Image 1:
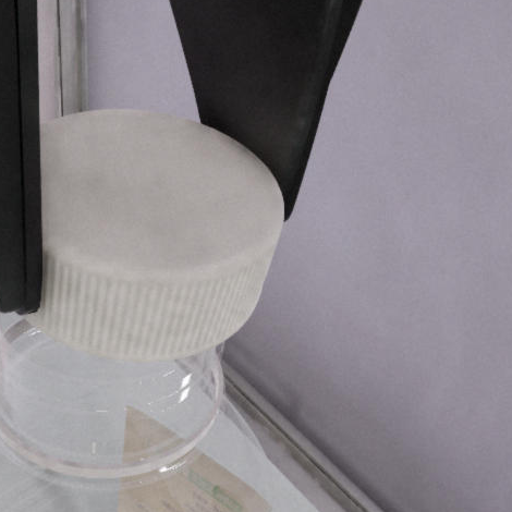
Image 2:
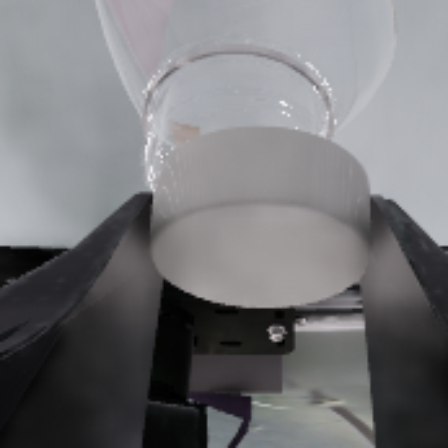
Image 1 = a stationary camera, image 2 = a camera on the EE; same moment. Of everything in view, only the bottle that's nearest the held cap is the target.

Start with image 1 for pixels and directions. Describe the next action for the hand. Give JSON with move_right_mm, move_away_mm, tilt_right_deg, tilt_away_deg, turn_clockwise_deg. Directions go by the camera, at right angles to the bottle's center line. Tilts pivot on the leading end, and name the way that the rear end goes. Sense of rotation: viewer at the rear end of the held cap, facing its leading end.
{"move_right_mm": -4.0, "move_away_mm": -4.6, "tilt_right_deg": -5, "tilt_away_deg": 9, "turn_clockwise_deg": 0}
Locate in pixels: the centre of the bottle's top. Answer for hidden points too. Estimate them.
(104, 302)
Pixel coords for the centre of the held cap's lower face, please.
(130, 255)
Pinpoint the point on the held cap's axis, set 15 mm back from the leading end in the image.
(142, 177)
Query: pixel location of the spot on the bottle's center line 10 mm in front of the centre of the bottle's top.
(105, 249)
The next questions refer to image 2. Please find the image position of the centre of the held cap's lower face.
(262, 192)
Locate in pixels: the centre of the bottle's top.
(234, 178)
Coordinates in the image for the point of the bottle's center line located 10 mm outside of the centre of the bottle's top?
(232, 214)
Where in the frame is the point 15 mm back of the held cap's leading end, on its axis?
(260, 258)
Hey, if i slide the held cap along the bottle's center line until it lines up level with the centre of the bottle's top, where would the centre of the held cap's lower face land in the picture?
(262, 171)
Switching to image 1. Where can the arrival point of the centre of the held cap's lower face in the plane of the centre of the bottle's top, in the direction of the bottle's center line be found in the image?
(129, 286)
